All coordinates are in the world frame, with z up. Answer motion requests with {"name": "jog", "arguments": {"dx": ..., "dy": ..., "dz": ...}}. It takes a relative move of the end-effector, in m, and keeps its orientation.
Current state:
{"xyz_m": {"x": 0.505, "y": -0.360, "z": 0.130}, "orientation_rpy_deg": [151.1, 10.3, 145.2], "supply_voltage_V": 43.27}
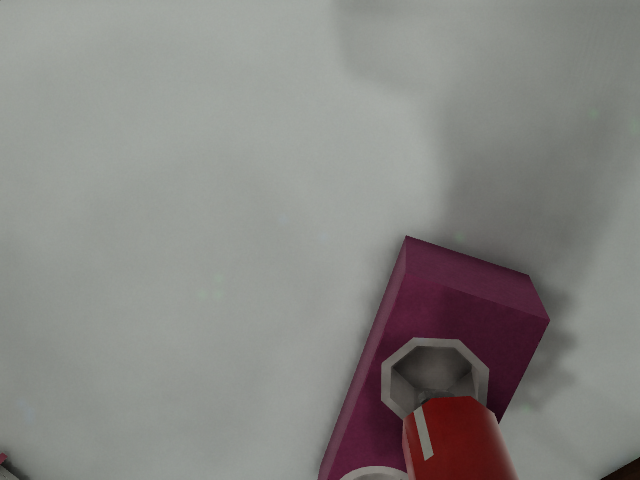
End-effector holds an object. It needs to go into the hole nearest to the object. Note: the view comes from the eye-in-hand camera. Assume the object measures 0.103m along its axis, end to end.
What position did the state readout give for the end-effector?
{"x": 0.505, "y": -0.360, "z": 0.130}
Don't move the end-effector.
{"name": "jog", "arguments": {"dx": 0.000, "dy": 0.000, "dz": 0.000}}
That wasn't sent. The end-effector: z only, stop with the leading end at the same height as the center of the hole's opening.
{"name": "jog", "arguments": {"dx": 0.000, "dy": 0.000, "dz": -0.002}}
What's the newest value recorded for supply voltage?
43.27 V
